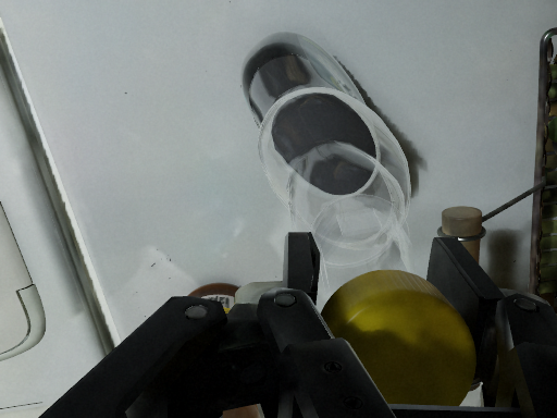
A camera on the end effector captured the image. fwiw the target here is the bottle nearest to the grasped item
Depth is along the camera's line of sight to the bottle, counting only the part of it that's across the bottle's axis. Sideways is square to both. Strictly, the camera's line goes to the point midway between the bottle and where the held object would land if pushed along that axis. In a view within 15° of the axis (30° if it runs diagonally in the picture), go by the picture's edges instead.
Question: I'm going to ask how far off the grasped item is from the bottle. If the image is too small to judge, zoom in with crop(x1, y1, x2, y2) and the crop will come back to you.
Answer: crop(250, 150, 510, 410)
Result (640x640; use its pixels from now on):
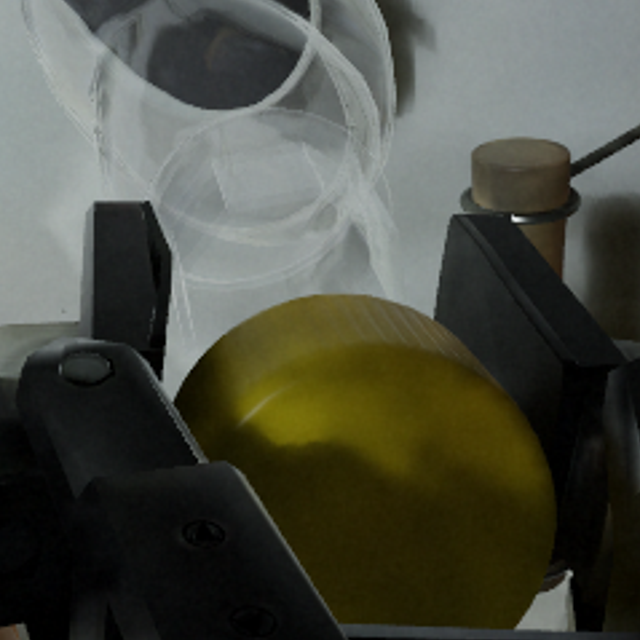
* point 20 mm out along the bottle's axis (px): (324, 388)
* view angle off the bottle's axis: 31.3°
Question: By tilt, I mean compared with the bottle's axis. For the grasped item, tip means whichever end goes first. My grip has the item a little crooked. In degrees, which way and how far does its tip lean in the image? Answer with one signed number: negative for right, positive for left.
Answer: 4.2°
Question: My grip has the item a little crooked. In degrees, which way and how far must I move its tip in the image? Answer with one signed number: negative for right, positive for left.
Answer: -4.2°
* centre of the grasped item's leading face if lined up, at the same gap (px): (347, 448)
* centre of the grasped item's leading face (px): (332, 460)
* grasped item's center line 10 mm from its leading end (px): (355, 502)
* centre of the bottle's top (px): (290, 295)
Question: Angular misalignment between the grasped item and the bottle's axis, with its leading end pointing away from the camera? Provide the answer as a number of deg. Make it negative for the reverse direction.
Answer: 12.5
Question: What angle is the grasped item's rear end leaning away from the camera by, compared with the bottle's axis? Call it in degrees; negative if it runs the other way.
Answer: -12.5
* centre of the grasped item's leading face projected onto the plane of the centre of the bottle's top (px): (278, 305)
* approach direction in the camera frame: [-0.04, -0.40, 0.92]
